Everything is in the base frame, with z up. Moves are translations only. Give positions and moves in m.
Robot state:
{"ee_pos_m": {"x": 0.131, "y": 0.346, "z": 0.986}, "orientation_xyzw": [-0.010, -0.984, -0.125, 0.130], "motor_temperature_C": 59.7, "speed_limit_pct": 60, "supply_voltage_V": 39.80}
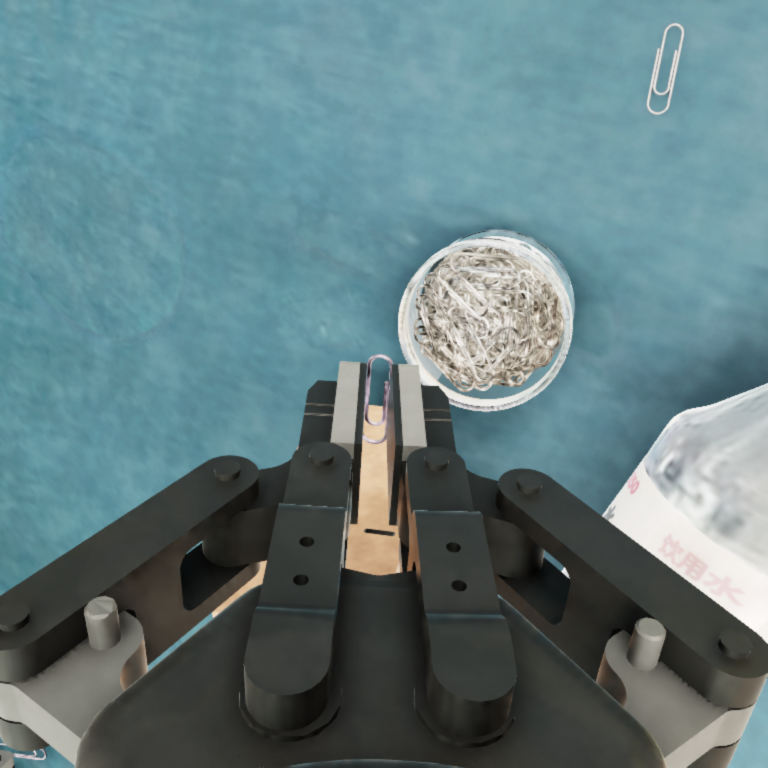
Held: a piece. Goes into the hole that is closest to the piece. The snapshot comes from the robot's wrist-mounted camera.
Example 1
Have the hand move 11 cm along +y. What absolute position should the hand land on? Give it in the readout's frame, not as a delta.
{"x": 0.131, "y": 0.456, "z": 0.986}
